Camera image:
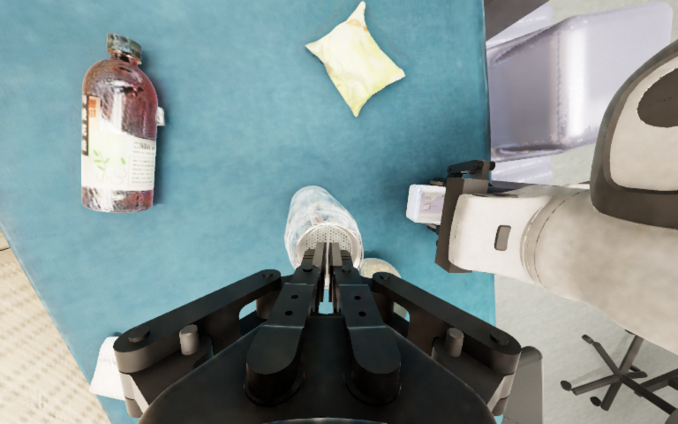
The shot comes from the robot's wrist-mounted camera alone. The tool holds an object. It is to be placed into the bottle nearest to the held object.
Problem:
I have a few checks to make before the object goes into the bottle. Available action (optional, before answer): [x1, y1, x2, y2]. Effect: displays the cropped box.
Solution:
[270, 160, 400, 290]
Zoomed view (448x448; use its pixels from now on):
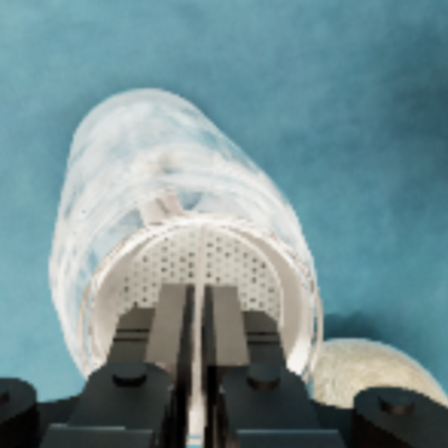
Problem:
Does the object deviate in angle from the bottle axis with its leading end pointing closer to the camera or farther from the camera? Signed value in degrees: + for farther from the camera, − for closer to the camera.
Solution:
2
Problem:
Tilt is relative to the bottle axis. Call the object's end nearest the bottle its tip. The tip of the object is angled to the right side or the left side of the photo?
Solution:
It is angled to the right side.
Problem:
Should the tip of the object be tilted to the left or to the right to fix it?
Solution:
The tip should be tilted to the left.
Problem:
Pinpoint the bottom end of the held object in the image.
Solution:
(198, 309)
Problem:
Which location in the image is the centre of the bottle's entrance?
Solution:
(193, 306)
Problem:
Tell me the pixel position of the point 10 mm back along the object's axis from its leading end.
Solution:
(201, 325)
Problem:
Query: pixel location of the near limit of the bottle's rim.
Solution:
(156, 197)
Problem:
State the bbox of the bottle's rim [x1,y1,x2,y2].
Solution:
[73, 191, 306, 413]
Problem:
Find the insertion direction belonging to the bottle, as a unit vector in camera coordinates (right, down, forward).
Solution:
[-0.17, -0.20, 0.97]
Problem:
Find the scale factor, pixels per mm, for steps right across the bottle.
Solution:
4.4
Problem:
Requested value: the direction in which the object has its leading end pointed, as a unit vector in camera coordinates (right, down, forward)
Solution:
[-0.10, -0.19, 0.98]
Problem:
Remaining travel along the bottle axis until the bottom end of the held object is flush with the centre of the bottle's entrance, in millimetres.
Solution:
4.5 mm
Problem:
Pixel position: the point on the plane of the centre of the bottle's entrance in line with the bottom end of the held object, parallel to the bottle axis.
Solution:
(196, 302)
